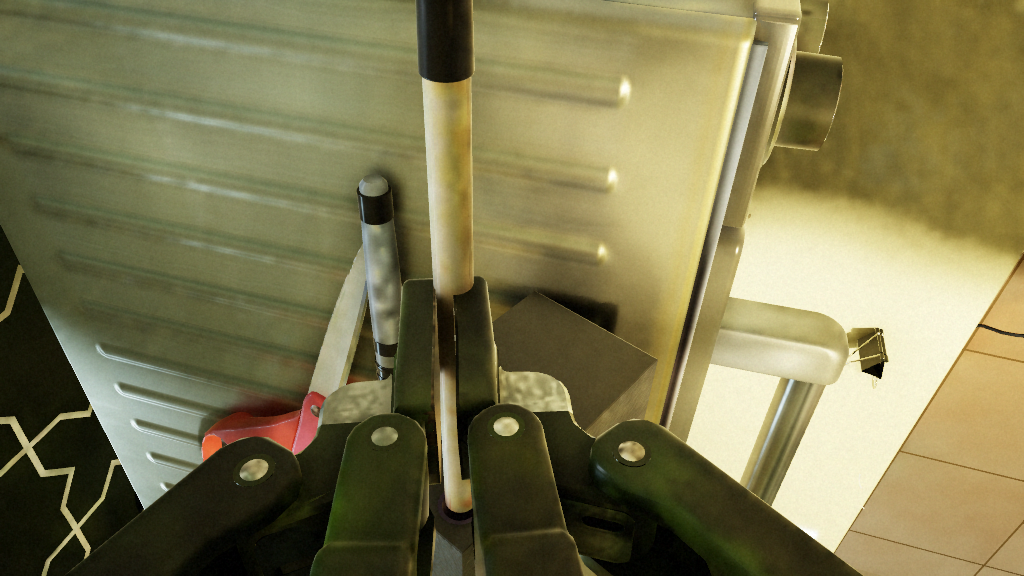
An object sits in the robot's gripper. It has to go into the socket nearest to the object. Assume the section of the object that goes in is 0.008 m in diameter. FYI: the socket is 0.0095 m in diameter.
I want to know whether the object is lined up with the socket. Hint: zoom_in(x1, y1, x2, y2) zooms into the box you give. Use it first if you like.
zoom_in(420, 450, 520, 550)
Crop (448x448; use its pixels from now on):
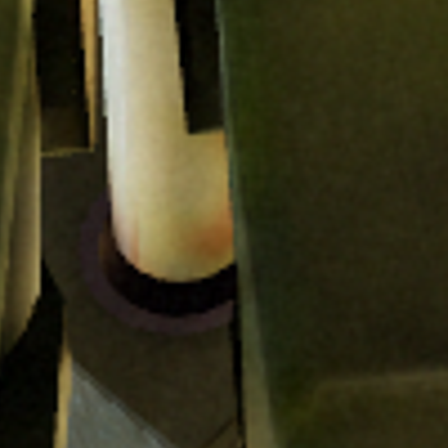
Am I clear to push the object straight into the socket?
Yes. It's lined up and straight, so guide it straight in.
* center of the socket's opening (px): [180, 244]
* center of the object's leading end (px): [182, 225]
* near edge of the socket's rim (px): [181, 316]
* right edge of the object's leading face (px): [251, 222]
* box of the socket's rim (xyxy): [99, 176, 260, 316]
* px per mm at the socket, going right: 17.2
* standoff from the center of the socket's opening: 2.4 mm
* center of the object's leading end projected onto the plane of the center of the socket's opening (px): [182, 249]
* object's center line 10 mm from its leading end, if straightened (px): [180, 120]
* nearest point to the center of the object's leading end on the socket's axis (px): [179, 221]
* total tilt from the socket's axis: 2°
